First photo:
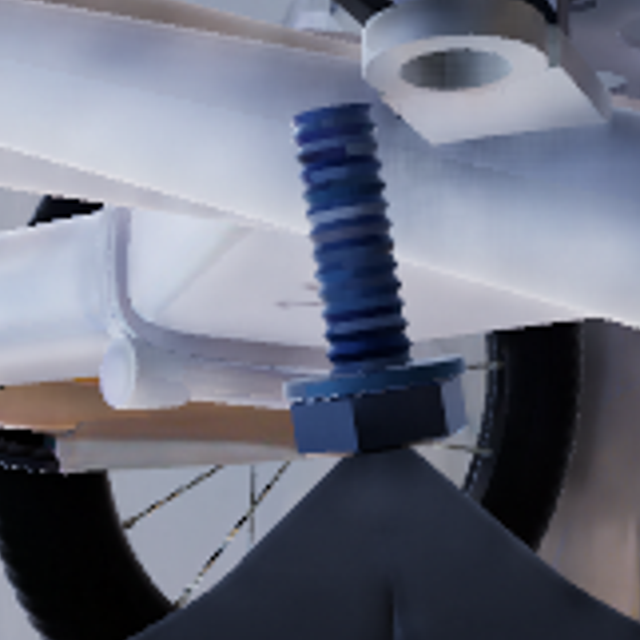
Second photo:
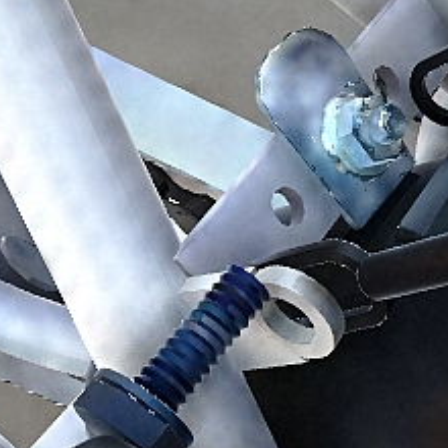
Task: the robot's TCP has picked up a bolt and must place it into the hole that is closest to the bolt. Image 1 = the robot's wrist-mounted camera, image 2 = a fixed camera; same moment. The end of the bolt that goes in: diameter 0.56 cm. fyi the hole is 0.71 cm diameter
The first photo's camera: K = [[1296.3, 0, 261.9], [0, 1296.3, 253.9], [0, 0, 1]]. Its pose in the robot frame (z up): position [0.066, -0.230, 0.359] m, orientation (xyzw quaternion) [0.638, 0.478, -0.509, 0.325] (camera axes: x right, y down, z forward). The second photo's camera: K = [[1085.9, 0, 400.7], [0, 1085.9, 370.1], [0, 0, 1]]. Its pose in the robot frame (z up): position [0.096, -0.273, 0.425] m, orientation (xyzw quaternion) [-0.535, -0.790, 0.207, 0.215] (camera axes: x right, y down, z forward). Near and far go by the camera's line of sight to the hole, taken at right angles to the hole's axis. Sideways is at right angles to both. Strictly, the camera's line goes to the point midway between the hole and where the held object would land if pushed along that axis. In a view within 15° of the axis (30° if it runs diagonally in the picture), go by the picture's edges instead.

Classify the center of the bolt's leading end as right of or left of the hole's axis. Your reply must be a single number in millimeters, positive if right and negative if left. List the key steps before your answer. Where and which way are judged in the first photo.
Leading end at [331, 113], hole at [454, 70]
Gap along the axis ≈ 2.6 mm
Pushed straight in, it lands at [331, 76]
Its miss has a component of 123.2 px left
Scale that way ≈ 15.24 px/mm
Offset = 123.2 / 15.24 = 8.1 mm
So: -8.1

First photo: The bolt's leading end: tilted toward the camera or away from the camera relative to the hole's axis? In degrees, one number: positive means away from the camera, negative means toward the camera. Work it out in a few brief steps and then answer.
If it were straight, the bolt would be seen about 70° from end-on
It's seen about 81° from end-on
Its back end leans 81 - 70 = 11° away from the camera, so its leading end points toward the camera
So: -11

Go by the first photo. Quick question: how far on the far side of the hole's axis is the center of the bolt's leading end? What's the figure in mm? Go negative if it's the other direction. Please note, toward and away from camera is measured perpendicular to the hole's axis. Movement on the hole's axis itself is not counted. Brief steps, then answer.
The first photo: leading end at [331, 113], hole at [454, 70]
The second photo: leading end at [248, 283], hole at [287, 321]
Let g be the gap along the axis, d the offset away from the first photo's camera, and s the offset to the right in the first photo
s ≈ -8.1 mm
In the first photo it looks 2.5 mm out along the axis: 0.93 g + 0.37 d + 0.02 s = 2.5
In the second photo it looks -5.8 mm across the axis (right is positive): -0.76 d + 0.65 s = -5.8
Solving: g = 2.6 mm, d = 0.7 mm
So: +0.7
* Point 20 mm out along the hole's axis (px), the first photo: [458, 374]
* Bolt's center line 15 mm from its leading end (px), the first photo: [367, 338]
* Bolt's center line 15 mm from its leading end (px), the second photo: [160, 389]
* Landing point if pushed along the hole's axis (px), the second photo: [261, 267]
